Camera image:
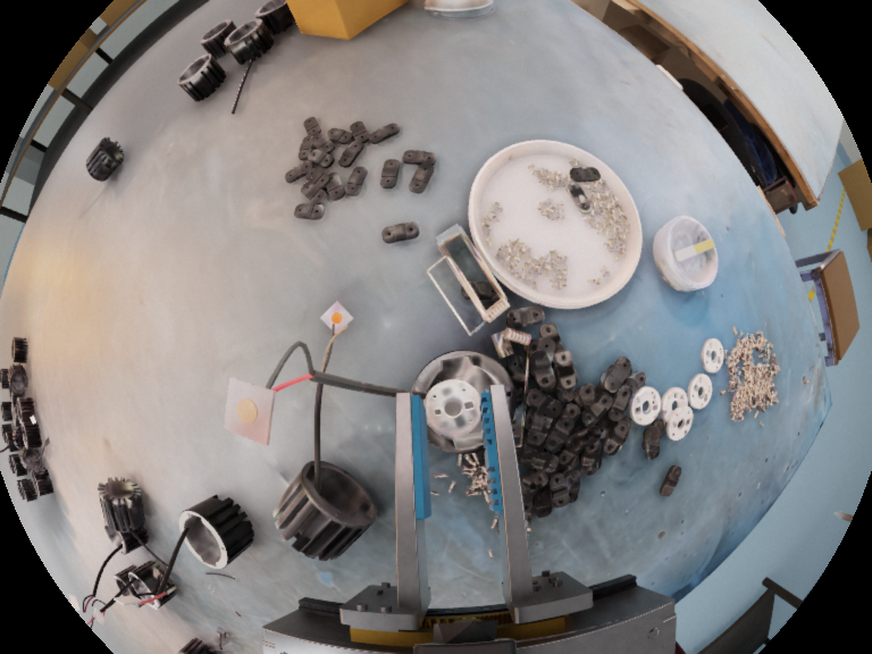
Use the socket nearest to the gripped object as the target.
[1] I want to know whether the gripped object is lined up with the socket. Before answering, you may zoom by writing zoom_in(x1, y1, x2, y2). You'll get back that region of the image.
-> zoom_in(340, 290, 550, 500)
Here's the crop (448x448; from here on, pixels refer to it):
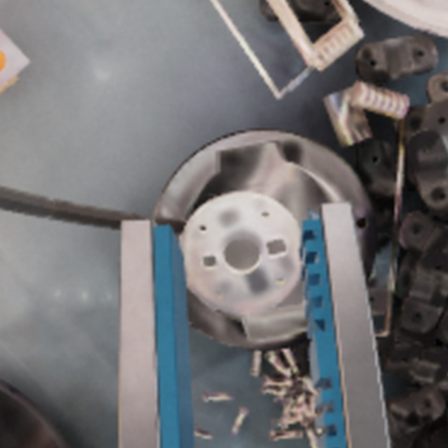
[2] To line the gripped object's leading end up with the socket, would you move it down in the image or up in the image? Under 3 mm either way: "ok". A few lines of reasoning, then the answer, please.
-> Leading end at (241, 252), socket at (264, 242)
Gap along the axis ≈ 10.9 mm
Pushed straight in, it lands at (242, 244)
Its miss has a component of 1.9 px down in the image
Scale that way ≈ 4.44 px/mm
Offset = 1.9 / 4.44 = 0.4 mm
So: ok
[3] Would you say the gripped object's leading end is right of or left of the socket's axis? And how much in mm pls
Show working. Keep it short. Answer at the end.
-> Leading end at (241, 252), socket at (264, 242)
Gap along the axis ≈ 10.9 mm
Pushed straight in, it lands at (242, 244)
Its miss has a component of 22.0 px left
Scale that way ≈ 4.53 px/mm
Offset = 22.0 / 4.53 = 4.9 mm
So: left, 4.9 mm
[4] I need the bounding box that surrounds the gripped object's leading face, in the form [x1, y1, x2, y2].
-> [179, 191, 303, 310]
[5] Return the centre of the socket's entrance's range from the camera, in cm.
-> 15.0 cm
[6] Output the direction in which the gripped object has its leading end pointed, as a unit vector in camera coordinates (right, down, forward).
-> [0.05, -0.02, 1.00]
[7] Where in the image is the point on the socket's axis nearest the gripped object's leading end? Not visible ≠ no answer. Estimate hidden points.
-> (265, 250)
